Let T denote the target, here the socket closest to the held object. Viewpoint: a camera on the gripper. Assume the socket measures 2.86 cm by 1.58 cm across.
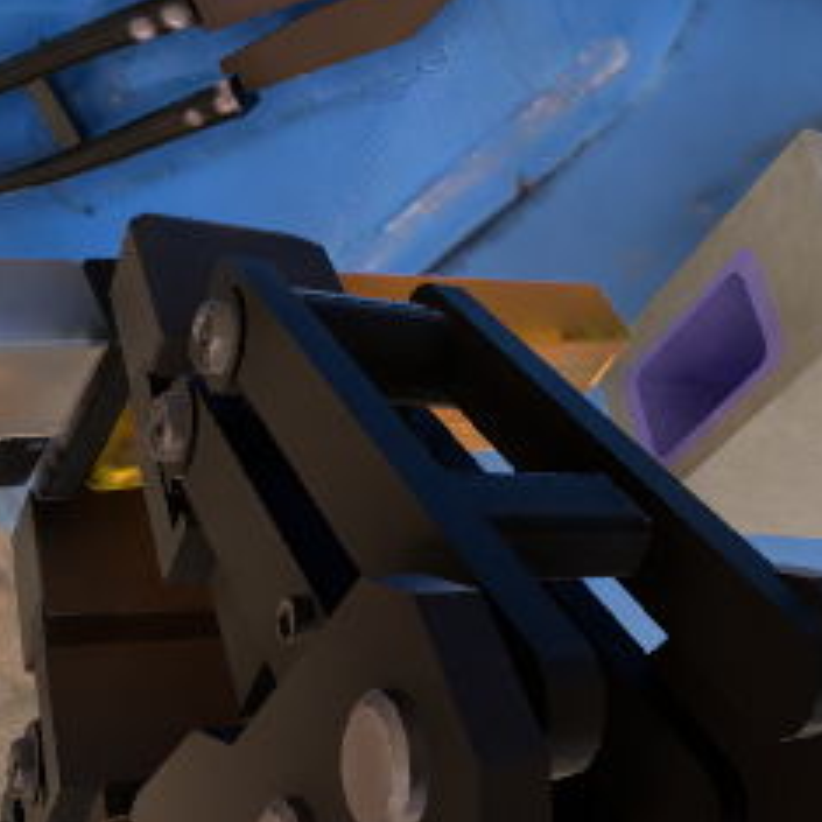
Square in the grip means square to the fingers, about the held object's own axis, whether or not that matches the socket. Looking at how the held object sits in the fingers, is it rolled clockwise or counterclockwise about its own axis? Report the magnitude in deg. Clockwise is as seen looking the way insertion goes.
7 degrees clockwise
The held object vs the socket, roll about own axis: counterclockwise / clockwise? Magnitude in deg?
9 degrees counterclockwise
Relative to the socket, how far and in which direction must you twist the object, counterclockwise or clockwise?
Twist it 9° clockwise.
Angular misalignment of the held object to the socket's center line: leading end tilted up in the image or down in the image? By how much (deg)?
7 degrees up
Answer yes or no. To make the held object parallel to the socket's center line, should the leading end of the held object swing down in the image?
Yes
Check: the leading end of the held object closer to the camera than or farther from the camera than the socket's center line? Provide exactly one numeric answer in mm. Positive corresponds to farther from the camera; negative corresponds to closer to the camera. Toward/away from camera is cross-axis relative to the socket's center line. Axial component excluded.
+2.0
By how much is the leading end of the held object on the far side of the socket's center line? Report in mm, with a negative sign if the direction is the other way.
+2.0
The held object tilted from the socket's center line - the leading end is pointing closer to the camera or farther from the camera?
Farther
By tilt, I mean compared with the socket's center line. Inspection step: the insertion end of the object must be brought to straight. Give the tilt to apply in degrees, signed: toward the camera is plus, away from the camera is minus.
17°
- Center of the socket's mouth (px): x=697, y=367
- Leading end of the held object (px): x=573, y=365
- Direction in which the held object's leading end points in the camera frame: [0.66, 0.00, 0.75]
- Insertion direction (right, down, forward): [0.84, 0.14, 0.53]
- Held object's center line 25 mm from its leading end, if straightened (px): x=403, y=341
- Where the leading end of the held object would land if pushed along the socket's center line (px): x=687, y=381
